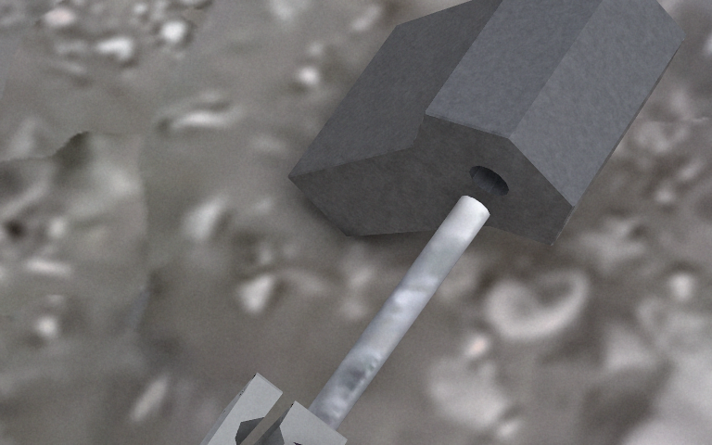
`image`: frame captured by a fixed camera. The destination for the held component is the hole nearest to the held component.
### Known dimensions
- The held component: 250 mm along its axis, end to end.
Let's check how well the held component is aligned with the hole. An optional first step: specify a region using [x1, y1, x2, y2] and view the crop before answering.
[380, 120, 560, 300]
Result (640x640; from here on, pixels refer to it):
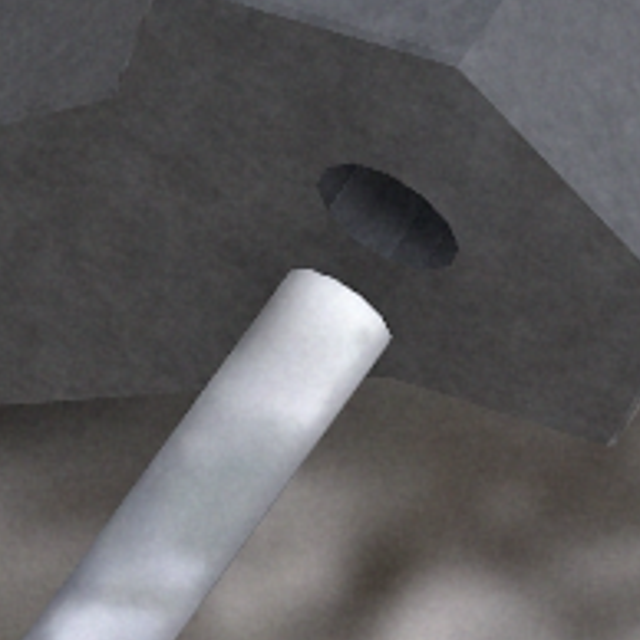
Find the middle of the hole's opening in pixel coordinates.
(387, 217)
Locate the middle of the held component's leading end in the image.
(339, 307)
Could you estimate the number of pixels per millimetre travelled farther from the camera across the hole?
6.6
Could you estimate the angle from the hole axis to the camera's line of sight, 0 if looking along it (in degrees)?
63°
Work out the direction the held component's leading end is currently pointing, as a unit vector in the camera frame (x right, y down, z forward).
[0.57, -0.76, 0.31]
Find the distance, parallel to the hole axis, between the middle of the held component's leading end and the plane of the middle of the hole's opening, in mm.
9 mm
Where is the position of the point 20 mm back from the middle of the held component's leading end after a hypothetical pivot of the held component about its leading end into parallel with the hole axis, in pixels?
(188, 530)
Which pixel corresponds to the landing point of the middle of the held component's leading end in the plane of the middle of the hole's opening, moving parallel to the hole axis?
(402, 214)
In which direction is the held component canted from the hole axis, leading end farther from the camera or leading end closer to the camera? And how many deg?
closer, 6°
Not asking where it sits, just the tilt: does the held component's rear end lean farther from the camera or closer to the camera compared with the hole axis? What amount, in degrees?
farther, 6°
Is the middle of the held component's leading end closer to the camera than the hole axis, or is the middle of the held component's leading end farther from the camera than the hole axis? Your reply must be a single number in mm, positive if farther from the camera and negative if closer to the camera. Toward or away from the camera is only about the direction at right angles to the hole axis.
-2
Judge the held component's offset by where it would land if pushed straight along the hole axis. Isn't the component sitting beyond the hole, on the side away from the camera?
No
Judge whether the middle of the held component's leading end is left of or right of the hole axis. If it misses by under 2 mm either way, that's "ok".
ok
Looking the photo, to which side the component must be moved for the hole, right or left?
Left
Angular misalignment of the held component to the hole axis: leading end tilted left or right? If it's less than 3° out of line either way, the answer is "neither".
neither
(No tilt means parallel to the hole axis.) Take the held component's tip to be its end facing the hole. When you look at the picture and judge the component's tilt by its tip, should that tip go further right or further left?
The tip should go further left.
